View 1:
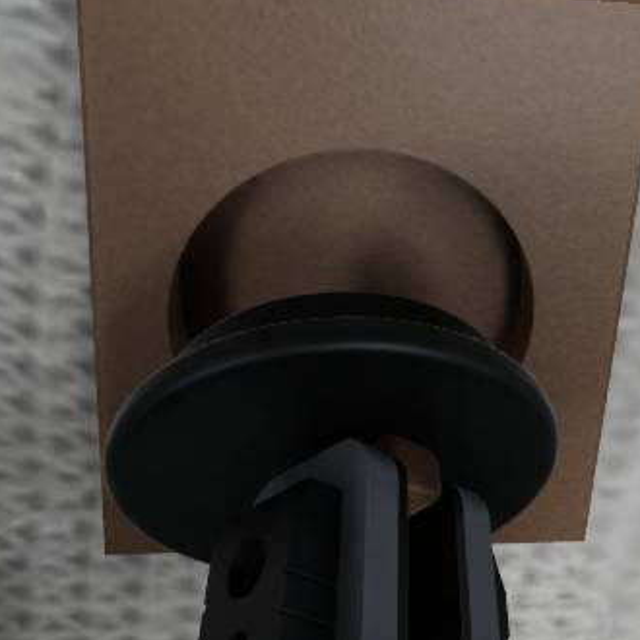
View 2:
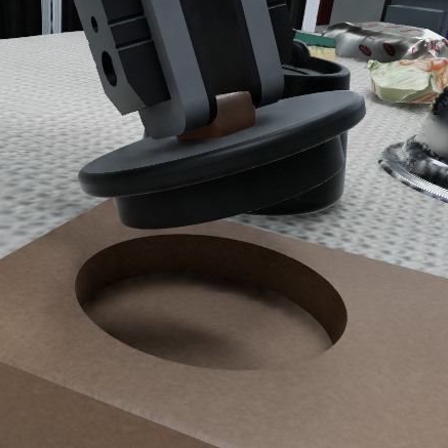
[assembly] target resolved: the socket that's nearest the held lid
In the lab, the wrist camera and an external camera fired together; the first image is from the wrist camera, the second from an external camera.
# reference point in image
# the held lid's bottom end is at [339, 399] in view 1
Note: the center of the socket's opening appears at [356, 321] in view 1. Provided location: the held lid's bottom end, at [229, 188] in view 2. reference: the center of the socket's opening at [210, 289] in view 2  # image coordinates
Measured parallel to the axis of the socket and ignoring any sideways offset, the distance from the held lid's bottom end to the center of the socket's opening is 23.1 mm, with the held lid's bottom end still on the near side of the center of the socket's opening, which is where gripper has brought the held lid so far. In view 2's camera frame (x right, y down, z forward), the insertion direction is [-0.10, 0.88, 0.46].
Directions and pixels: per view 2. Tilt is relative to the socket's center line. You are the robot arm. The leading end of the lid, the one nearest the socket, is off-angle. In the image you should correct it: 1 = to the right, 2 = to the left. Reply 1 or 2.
2
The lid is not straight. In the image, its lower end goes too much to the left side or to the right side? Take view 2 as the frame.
right
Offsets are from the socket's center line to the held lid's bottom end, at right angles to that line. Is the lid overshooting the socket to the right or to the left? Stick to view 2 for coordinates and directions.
right
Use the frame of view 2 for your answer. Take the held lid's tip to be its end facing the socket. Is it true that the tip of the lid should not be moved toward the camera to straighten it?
Yes
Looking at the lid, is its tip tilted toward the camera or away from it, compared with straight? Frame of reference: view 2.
toward
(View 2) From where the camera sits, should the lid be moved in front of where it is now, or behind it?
in front
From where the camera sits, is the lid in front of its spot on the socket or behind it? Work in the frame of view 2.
behind
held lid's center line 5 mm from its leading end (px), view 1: [339, 430]
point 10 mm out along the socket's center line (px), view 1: [357, 351]
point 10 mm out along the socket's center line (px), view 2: [216, 249]
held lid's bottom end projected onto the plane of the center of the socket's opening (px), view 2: [215, 284]
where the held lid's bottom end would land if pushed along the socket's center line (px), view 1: [338, 321]
